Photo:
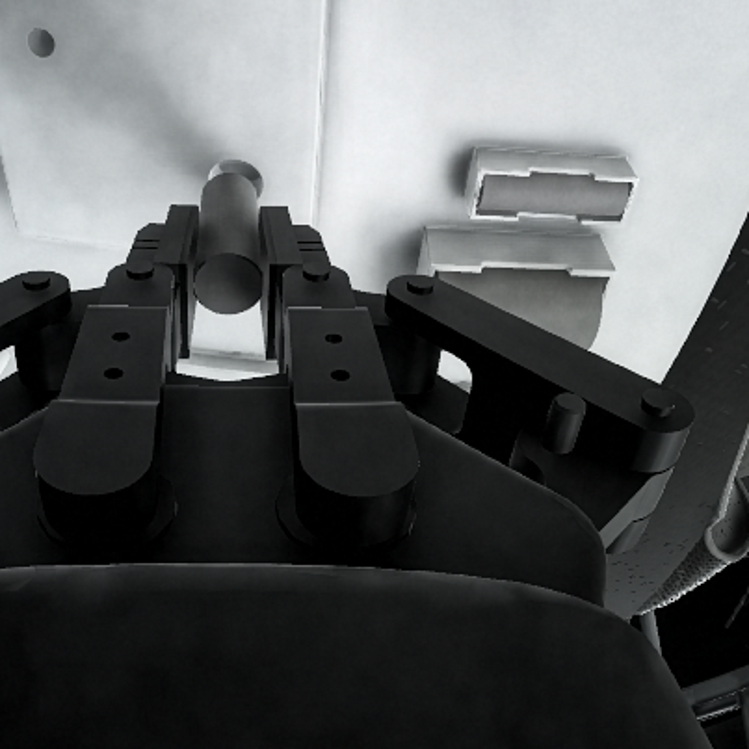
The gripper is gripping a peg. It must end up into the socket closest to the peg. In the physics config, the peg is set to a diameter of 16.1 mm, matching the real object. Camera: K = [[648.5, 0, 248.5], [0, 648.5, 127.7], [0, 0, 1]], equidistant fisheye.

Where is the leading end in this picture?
(229, 197)
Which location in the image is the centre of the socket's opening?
(235, 183)
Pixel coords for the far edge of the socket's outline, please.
(229, 204)
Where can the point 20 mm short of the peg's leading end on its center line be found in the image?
(228, 228)
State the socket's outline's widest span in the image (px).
55
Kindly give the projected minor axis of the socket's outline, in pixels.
45
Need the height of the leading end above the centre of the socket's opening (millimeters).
12.0
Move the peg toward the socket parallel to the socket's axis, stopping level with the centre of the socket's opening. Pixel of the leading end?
(235, 175)
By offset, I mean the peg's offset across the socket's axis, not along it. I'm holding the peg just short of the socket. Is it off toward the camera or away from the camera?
It's off toward the camera.
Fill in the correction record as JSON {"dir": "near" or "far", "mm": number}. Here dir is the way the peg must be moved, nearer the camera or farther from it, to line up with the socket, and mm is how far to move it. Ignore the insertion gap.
{"dir": "far", "mm": 2.7}
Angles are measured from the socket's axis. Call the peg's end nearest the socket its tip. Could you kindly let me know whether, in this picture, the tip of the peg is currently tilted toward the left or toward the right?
The tip is tilted toward the left.
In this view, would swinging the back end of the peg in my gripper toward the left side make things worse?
No
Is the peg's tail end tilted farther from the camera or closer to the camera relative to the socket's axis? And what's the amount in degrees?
13° closer
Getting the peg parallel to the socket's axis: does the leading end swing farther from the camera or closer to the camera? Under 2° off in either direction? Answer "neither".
closer
